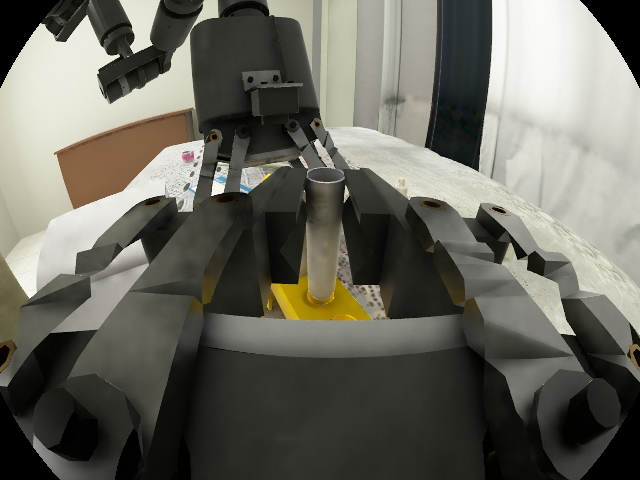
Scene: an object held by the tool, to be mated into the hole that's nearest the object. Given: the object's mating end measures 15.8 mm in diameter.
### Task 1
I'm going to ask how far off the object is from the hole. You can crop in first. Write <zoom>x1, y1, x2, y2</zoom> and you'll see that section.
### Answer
<zoom>270, 210, 390, 330</zoom>
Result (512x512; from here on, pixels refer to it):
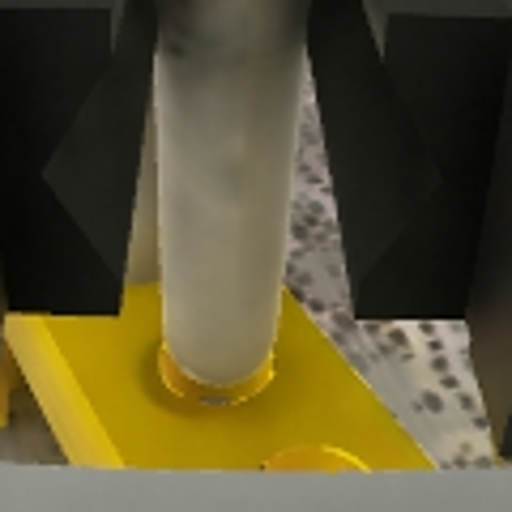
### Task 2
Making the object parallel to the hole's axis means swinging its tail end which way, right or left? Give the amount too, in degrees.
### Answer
0°
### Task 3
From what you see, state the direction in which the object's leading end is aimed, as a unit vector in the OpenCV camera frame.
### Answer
[-0.02, 0.78, 0.62]
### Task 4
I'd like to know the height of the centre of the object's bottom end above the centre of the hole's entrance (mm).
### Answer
1.4 mm
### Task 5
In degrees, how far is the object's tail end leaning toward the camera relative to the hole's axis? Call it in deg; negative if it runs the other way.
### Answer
4
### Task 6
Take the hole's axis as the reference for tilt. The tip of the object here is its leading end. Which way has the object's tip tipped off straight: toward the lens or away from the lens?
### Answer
Away from the lens, by 4°.
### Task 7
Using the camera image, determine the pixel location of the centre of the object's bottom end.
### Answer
[219, 355]
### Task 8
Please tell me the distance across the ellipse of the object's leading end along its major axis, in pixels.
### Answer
93 px
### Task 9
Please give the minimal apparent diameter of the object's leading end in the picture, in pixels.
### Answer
72 px
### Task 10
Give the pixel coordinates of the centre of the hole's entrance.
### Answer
[216, 360]
